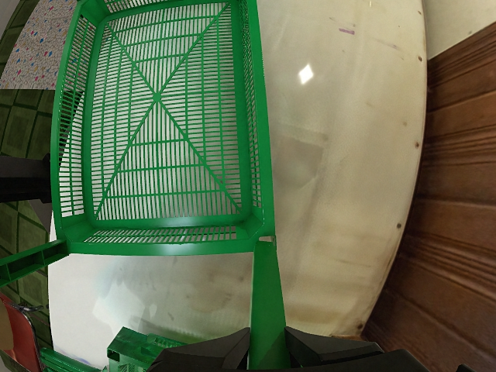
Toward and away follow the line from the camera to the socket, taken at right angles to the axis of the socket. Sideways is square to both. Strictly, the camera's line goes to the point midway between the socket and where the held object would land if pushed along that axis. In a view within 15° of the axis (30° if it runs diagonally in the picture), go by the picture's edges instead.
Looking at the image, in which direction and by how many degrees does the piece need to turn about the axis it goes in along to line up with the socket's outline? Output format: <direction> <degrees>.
counterclockwise 10
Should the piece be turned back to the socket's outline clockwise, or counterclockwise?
counterclockwise
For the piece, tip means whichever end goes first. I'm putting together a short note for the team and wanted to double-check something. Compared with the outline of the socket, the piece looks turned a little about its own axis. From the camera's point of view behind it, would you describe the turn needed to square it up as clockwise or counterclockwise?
Counterclockwise
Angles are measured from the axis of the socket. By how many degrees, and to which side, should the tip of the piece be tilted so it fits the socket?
11° to the left
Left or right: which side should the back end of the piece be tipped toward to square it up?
Right
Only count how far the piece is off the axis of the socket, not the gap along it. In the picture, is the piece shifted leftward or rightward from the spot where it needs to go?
It's shifted leftward.
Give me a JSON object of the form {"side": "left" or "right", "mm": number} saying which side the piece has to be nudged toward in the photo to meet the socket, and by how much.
{"side": "right", "mm": 5}
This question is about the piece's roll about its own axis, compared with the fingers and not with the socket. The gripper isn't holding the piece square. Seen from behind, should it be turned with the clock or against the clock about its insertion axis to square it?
It should be turned against the clock.
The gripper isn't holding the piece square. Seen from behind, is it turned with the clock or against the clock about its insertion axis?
It's turned with the clock.
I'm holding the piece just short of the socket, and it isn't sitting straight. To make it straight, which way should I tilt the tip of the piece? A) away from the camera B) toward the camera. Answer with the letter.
A
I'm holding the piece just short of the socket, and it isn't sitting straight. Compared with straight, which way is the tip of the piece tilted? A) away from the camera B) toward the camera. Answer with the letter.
B
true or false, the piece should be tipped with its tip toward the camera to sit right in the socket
false
